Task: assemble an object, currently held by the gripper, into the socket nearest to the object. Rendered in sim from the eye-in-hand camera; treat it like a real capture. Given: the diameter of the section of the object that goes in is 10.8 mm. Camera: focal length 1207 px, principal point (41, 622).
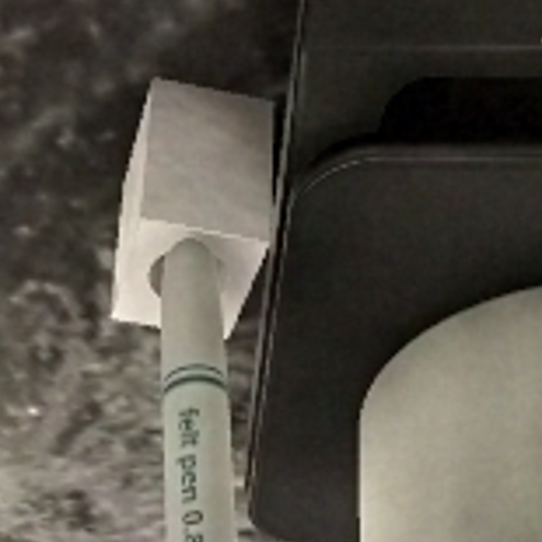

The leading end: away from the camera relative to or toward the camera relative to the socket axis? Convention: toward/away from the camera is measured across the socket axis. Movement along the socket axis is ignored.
toward
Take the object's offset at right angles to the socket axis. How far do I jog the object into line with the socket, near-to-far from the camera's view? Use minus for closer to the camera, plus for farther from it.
+8.4 mm
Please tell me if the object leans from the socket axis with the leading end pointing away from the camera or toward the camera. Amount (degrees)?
toward, 1°
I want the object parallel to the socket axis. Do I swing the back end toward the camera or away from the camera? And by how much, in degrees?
toward, 1°
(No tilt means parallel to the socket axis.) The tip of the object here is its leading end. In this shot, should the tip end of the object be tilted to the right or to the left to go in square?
It should be tilted to the right.
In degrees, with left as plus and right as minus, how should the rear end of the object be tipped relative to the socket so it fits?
+5°
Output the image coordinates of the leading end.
(188, 248)
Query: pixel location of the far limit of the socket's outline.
(186, 305)
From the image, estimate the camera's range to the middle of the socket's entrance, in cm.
23.3 cm
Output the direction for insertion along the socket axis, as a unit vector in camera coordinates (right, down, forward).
[0.10, -0.89, 0.45]
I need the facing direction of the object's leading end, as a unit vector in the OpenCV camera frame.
[0.02, -0.90, 0.44]
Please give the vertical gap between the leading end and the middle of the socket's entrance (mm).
1.0 mm
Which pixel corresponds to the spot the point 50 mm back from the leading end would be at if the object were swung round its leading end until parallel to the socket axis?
(172, 483)
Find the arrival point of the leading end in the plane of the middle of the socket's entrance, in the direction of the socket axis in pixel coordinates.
(188, 244)
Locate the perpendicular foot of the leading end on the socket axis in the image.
(188, 281)
